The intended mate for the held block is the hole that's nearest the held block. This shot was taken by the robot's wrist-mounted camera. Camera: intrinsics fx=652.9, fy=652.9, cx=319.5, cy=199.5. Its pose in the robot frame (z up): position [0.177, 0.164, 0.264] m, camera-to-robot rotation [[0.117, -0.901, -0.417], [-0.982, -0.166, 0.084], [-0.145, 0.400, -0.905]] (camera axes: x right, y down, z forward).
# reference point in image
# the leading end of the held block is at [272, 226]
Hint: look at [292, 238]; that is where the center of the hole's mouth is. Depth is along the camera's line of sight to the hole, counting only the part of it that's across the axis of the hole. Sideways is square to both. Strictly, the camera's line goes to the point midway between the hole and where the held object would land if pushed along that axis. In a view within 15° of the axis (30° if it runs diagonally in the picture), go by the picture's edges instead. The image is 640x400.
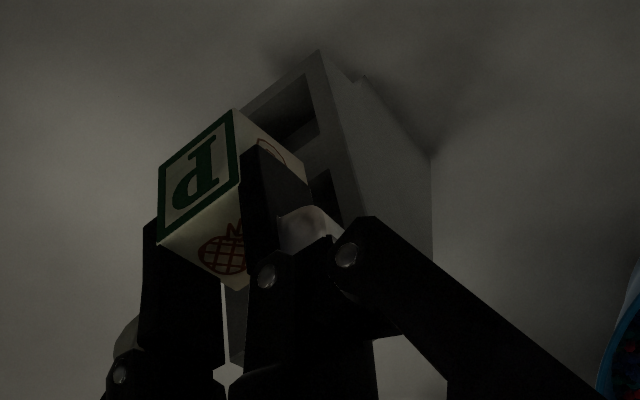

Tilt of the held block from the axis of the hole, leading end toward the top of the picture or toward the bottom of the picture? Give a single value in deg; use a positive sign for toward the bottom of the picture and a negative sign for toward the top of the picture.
-1
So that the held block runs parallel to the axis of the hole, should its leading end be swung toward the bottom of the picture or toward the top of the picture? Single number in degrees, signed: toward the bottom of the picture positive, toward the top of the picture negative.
1
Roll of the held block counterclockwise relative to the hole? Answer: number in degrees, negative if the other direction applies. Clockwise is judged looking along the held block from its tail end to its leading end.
0
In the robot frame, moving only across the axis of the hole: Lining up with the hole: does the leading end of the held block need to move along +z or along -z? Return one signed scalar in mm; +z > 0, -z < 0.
2.2
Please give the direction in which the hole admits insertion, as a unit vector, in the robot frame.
[-0.63, -0.63, -0.46]
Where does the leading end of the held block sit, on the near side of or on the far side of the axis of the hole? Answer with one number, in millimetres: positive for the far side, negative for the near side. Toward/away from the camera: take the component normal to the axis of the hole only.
3.3
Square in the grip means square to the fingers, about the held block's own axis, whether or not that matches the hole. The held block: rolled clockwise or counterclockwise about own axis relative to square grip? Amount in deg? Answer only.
0°
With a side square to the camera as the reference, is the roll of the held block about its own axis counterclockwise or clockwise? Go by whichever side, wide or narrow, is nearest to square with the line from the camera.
Clockwise
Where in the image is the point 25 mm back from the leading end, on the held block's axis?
[207, 182]
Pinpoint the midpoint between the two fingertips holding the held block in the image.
[226, 203]
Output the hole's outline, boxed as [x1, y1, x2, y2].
[244, 167, 351, 314]
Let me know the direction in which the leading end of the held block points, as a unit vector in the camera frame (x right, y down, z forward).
[0.62, 0.48, 0.62]
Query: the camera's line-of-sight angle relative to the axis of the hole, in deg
51°
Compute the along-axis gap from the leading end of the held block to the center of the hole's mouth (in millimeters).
6.1 mm
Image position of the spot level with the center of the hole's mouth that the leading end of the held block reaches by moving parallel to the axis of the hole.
[286, 236]
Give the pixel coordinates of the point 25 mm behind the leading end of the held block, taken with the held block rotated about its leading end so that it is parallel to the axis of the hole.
[208, 181]
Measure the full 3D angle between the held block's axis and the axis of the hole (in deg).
1°
